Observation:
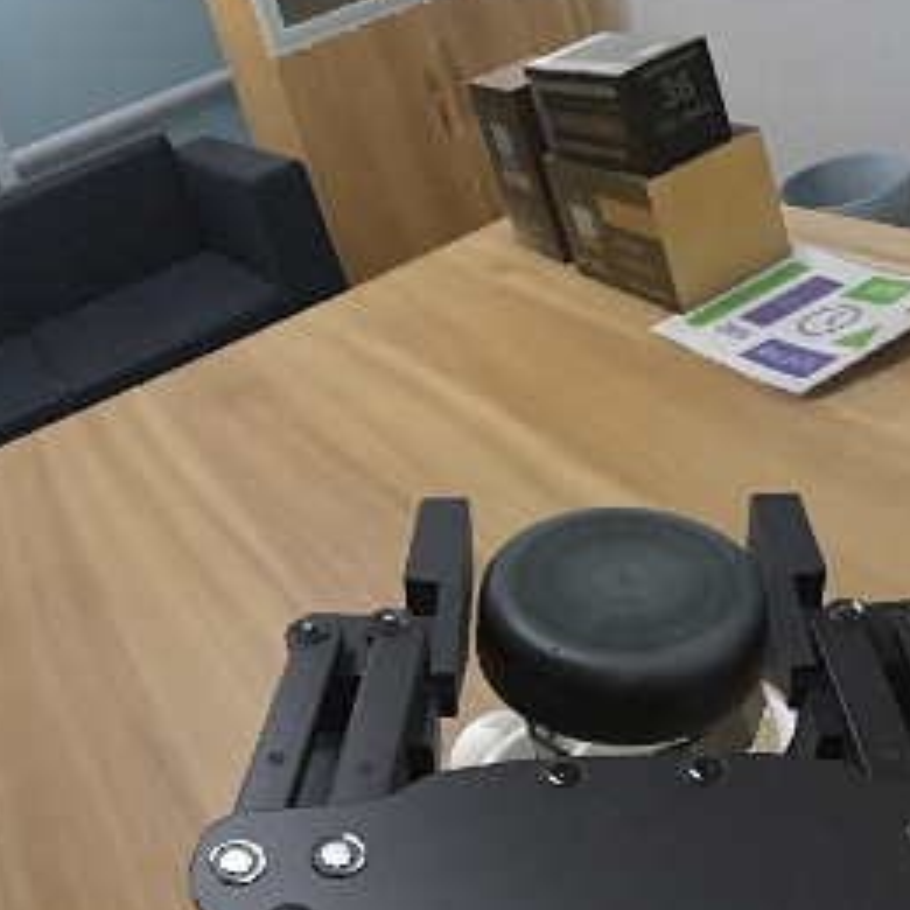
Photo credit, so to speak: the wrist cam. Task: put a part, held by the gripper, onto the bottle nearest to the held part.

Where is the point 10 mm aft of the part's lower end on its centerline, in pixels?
[626, 594]

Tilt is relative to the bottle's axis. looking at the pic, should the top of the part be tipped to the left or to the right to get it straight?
left

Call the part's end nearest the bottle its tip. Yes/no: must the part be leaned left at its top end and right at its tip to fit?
yes

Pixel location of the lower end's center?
[621, 647]

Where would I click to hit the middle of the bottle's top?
[637, 681]

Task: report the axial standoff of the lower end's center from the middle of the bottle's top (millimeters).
9 mm

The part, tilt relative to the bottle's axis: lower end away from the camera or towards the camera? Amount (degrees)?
away, 6°

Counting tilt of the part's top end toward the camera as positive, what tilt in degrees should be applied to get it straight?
-6°

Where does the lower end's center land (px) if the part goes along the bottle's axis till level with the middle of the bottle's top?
[636, 689]

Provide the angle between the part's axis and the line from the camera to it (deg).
48°

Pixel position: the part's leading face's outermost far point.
[595, 561]

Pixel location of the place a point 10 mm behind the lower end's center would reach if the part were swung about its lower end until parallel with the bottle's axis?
[602, 595]

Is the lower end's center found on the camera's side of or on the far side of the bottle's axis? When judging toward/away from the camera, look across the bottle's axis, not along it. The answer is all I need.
camera's side

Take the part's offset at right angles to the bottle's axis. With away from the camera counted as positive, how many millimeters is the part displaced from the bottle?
-2 mm

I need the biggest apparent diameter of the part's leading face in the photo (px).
290 px

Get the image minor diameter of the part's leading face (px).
187 px
